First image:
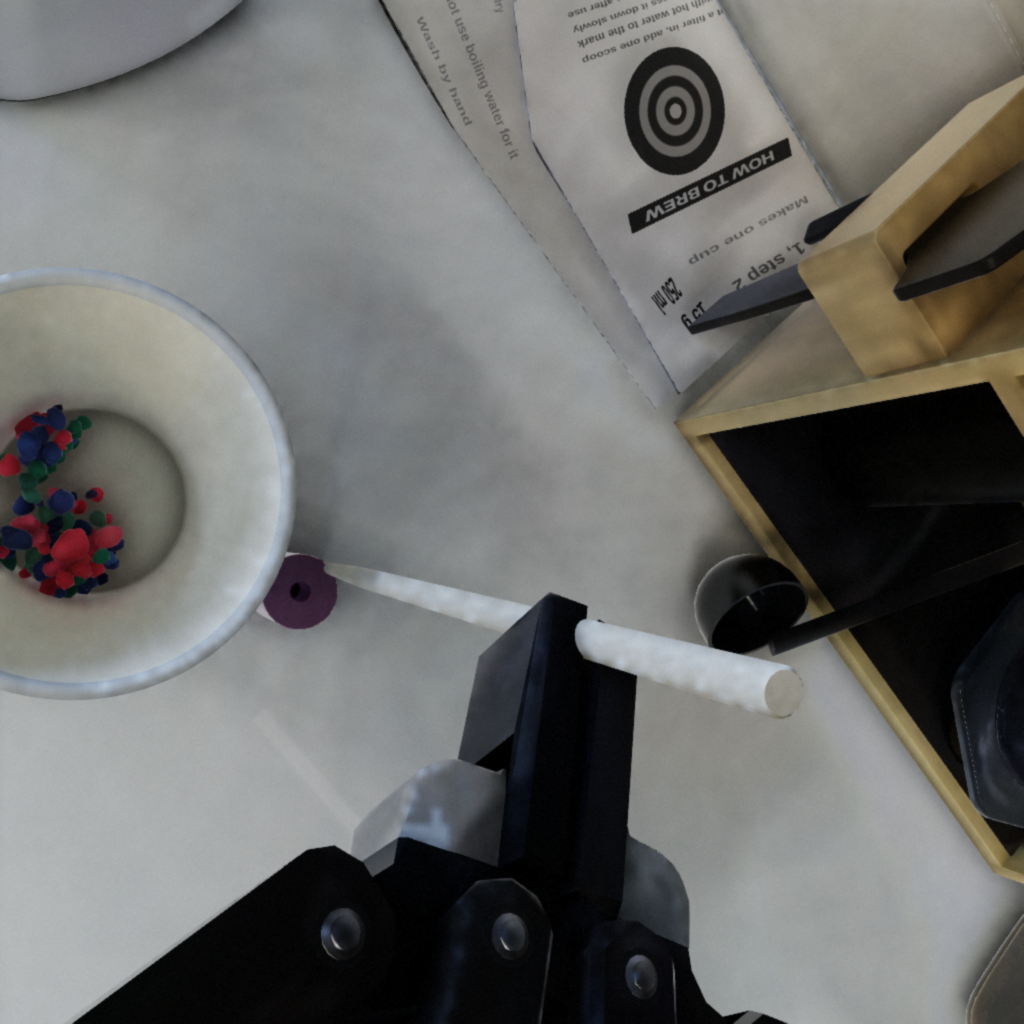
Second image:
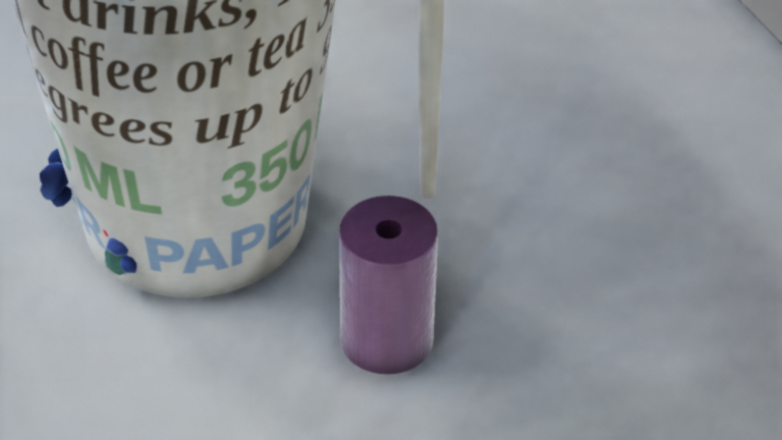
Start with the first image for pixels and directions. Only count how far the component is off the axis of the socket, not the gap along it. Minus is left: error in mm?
7.2 mm
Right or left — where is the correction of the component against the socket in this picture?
Left
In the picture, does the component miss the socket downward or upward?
It misses upward in the picture.
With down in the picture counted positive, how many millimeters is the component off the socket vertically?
-7.1 mm
